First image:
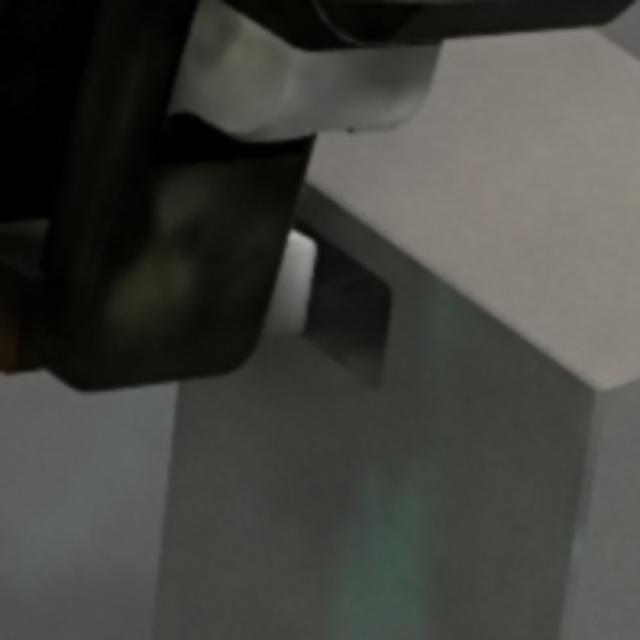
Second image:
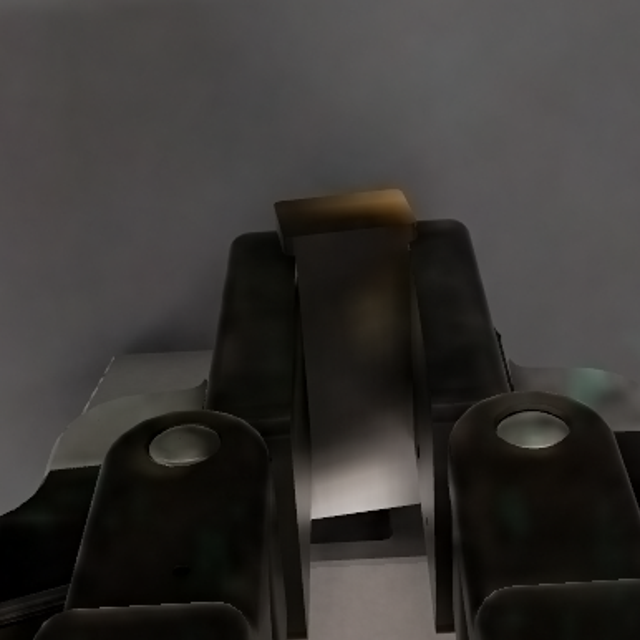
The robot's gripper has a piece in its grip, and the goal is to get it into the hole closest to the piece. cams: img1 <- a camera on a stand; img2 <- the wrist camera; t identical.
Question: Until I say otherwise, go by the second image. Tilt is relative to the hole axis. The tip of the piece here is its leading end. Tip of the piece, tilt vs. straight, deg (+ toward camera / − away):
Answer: -11°
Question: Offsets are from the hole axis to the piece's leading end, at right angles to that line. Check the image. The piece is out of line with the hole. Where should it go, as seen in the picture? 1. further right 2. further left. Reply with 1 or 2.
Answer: 2
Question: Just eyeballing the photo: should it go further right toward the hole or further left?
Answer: It should go further left.
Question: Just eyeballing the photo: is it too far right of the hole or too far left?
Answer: It's too far right.
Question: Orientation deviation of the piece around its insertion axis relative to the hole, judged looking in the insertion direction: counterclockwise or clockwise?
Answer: counterclockwise
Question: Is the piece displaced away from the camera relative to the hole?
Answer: No
